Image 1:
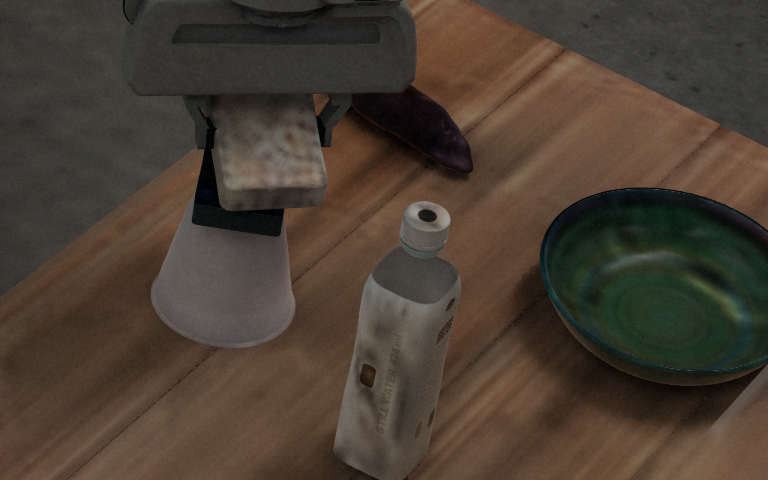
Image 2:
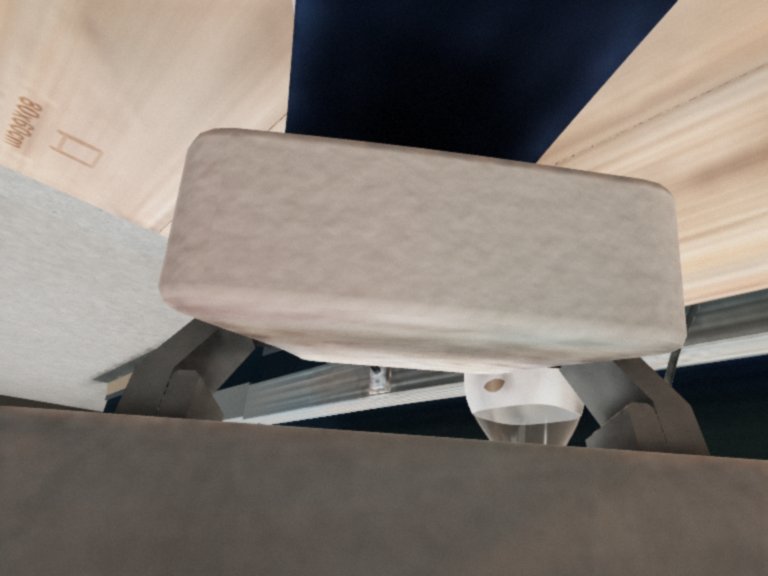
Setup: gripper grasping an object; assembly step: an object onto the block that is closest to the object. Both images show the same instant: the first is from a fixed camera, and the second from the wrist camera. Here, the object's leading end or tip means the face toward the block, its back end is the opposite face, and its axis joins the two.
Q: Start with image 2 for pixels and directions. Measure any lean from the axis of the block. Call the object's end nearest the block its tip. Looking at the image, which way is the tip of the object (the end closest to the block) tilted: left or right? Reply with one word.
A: right

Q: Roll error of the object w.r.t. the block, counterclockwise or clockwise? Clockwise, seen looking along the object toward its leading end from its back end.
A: counterclockwise

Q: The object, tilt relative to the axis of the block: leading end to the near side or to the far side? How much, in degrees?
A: 14 degrees to the near side

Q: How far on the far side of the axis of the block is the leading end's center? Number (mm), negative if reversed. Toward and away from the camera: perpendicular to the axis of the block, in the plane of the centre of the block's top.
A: 17

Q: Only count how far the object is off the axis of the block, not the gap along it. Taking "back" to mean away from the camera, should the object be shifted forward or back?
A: forward
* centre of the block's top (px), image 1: [246, 146]
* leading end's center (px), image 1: [261, 143]
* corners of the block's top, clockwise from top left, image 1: [210, 87], [295, 99], [284, 207], [194, 195]
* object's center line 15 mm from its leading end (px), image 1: [264, 130]
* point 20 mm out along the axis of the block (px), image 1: [249, 123]
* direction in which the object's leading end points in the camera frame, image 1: [-0.17, 0.59, 0.79]
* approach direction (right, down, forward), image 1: [-0.15, 0.76, 0.63]
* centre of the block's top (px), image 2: [401, 170]
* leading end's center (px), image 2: [416, 261]
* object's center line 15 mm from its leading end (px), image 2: [413, 316]
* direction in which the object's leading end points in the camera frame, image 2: [0.08, -0.97, 0.23]
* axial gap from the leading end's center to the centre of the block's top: 16 mm
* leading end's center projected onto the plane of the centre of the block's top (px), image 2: [417, 213]
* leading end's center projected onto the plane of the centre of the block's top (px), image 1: [258, 161]

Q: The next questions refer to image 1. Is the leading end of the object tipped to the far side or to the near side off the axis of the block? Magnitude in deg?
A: 14 degrees to the far side

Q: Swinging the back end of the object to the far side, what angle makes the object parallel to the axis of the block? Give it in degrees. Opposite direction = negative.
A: 14

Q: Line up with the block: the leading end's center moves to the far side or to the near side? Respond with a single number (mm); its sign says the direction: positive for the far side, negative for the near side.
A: 15

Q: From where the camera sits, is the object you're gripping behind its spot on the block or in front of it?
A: In front
